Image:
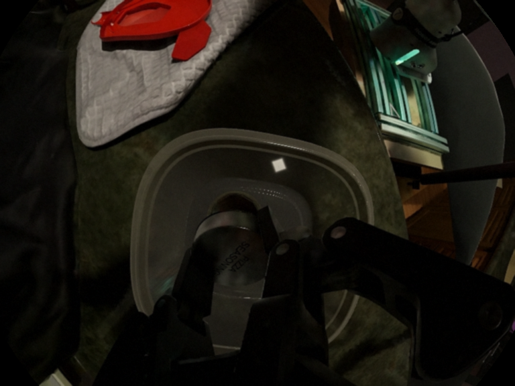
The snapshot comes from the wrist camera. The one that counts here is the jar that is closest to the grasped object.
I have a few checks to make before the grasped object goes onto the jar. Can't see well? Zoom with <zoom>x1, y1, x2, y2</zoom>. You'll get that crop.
<zoom>170, 180, 310, 320</zoom>
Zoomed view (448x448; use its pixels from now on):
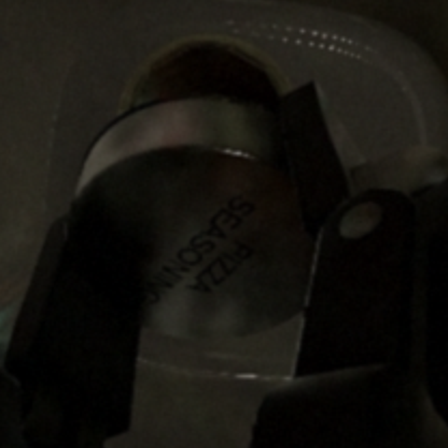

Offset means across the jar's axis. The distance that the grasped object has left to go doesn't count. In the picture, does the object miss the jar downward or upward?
It misses downward in the picture.

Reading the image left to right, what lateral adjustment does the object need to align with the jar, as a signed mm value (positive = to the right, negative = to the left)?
+1.0 mm

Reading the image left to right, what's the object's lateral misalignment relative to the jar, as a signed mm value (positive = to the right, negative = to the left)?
-1.0 mm

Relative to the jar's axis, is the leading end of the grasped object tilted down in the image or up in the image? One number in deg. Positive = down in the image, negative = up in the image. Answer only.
-26.9

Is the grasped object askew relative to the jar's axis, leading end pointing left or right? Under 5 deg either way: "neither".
neither

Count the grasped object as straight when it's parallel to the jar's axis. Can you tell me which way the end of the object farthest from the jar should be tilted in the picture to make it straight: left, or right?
Right

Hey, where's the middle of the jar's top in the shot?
(208, 134)

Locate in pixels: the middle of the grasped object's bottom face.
(204, 200)

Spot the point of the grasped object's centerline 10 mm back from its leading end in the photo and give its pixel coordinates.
(202, 239)

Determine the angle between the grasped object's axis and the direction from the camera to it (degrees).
39.7

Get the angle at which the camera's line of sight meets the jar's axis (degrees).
6.7

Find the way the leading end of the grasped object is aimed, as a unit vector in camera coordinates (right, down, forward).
[-0.06, -0.43, 0.90]

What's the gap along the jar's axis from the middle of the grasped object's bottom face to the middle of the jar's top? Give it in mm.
Hard to tell from nearly end-on: probably 15 to 29 mm. A look from the side would settle it.

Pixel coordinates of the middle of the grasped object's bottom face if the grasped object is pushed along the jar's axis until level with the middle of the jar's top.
(204, 182)

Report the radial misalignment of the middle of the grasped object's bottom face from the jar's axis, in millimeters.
9.9
